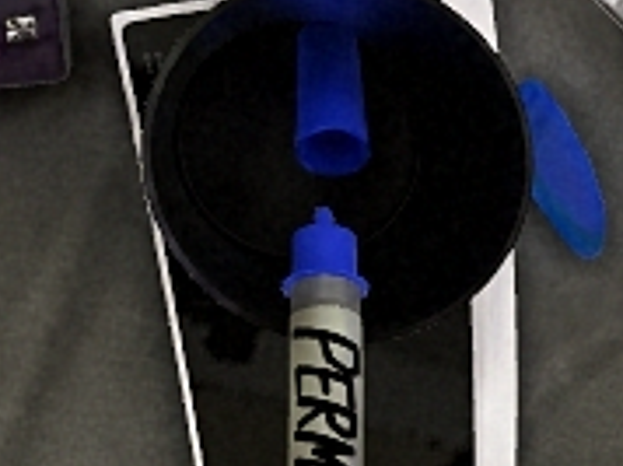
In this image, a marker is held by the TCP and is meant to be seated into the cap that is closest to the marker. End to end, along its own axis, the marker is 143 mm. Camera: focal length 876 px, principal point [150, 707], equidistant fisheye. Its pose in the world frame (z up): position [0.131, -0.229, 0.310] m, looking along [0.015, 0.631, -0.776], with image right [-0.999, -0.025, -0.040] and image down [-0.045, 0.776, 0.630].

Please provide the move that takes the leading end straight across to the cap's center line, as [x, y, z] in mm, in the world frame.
[-4.2, 7.1, -6.3]

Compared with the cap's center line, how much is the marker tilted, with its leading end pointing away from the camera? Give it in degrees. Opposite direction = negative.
-11

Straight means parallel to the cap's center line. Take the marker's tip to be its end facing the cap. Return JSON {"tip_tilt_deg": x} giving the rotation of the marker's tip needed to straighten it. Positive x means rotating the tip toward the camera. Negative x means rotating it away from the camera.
{"tip_tilt_deg": -11}

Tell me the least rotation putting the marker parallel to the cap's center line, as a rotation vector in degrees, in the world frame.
[11, 1, -2]

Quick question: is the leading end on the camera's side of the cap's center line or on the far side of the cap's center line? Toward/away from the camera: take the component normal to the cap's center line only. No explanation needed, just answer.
Camera's side

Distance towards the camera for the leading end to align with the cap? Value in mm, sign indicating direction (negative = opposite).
-10

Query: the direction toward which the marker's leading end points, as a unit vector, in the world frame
[0.00, -0.80, -0.60]

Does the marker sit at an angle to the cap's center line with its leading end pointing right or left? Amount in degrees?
0 deg

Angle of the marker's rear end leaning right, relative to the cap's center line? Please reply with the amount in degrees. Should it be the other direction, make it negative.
0

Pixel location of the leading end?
[323, 208]

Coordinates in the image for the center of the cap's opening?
[332, 151]

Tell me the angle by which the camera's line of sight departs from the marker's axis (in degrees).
59 deg

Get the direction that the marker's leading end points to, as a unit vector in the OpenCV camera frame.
[0.04, -1.00, -0.04]

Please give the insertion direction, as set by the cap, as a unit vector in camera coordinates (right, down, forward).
[0.08, -0.99, 0.15]

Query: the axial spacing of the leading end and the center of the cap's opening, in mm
28 mm

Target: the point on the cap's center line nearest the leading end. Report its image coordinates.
[335, 237]

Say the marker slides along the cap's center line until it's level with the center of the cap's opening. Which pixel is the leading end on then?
[320, 122]

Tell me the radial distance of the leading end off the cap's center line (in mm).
10 mm

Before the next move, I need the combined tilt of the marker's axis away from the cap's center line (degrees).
11 deg
